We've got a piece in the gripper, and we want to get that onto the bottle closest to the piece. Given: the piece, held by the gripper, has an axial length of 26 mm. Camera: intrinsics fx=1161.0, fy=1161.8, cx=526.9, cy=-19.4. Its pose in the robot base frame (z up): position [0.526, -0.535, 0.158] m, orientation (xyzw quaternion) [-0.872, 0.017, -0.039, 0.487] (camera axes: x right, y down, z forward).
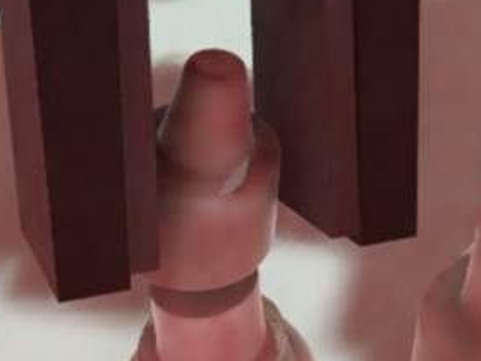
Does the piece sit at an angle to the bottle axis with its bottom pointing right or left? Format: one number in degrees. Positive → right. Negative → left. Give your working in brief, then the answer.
Bottom at (193, 232)
20 mm back along its center line: (210, 104)
If it were straight, that would be at (175, 99)
The difference has a component of 34.4 px right
At about 9.39 px/mm, that's 34.4 / 9.39 = 3.7 mm
Its top leans asin(3.7 / 20) = 11° that way, so its bottom points left
Final answer: -11
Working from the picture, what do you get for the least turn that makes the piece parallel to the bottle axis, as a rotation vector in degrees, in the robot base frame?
[-1, -11, 0]
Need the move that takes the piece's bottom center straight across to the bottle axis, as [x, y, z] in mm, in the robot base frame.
[1.1, -1.9, 0.0]
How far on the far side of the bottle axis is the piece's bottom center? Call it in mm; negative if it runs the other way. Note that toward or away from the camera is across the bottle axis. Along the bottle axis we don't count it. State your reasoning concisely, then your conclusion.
Bottom at (193, 232), bottle at (204, 277)
Gap along the axis ≈ 5.5 mm
Pushed straight on, it lands at (197, 266)
Its miss has a component of 12.7 px away from the camera
Scale that way ≈ 5.88 px/mm
Offset = 12.7 / 5.88 = 2.2 mm
Final answer: 2.2
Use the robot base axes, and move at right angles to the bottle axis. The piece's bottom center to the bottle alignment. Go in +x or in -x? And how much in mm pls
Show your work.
Move right ≈ 0.6 mm, along [0.97, 0.25, 0.00]
Move away from the camera ≈ -2.2 mm, along [-0.25, 0.97, 0.00]
x: 0.6 × 0.97 + -2.2 × -0.25 = 1.1 mm
Final answer: 1.1 mm +x
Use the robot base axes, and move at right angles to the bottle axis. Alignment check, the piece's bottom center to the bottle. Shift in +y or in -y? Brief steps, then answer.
Move right ≈ 0.6 mm, along [0.97, 0.25, 0.00]
Move away from the camera ≈ -2.2 mm, along [-0.25, 0.97, 0.00]
y: 0.6 × 0.25 + -2.2 × 0.97 = -2.0 mm
Final answer: -y
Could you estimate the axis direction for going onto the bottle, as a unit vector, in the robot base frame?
[0.00, 0.00, -1.00]
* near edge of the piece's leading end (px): (200, 293)
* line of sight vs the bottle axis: 45 degrees
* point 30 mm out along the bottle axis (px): (178, 77)
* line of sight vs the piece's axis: 45 degrees
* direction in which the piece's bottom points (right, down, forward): [-0.24, 0.83, 0.51]
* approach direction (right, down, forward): [-0.05, 0.85, 0.52]
